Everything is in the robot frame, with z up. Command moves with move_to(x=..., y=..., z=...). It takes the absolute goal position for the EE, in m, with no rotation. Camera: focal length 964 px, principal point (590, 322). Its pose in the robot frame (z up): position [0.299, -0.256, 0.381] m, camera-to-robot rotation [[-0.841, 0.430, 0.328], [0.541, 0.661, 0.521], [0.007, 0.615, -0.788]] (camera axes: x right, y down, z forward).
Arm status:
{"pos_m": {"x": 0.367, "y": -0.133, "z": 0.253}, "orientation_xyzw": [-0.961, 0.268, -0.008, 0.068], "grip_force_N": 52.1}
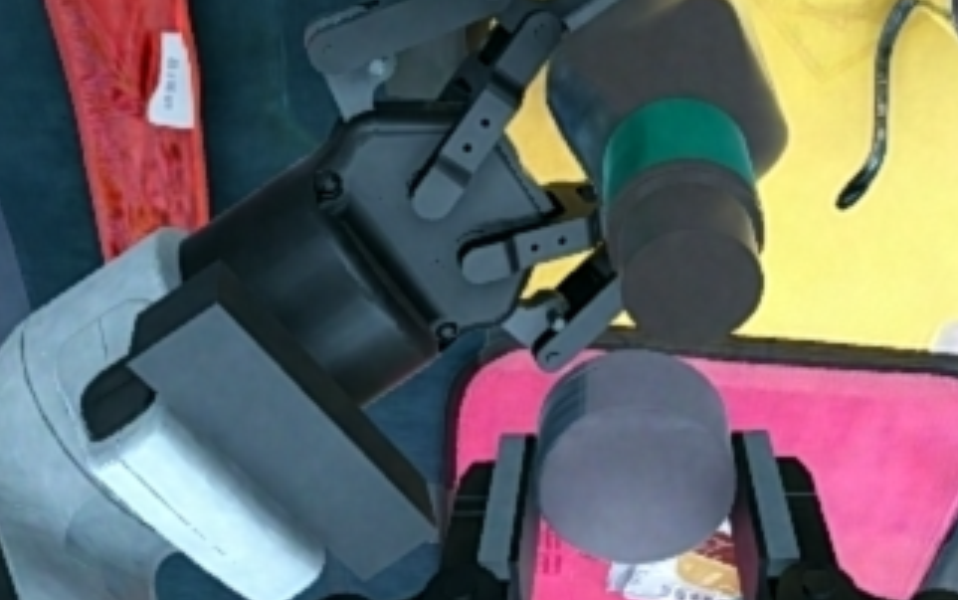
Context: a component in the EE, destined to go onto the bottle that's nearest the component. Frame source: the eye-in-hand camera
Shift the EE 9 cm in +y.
move_to(x=0.367, y=-0.043, z=0.253)
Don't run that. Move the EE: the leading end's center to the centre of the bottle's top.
move_to(x=0.347, y=-0.138, z=0.225)
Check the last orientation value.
[-0.961, 0.268, -0.008, 0.068]
